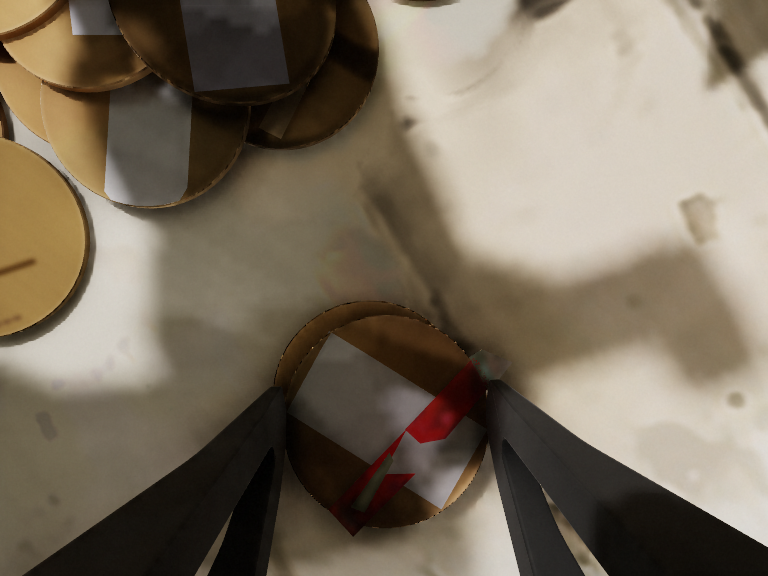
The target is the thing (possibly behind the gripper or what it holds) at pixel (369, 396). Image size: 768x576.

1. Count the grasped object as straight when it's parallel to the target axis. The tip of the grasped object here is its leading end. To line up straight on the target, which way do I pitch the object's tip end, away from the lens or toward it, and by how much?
Toward the lens, 9°
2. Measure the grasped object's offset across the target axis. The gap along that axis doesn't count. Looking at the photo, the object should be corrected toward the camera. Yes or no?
Yes
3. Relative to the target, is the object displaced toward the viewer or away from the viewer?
Away from the viewer
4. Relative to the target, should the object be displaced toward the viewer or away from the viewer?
Toward the viewer
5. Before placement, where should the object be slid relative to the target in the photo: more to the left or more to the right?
It should be slid more to the left.
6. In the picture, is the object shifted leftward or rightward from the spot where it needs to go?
It's shifted rightward.
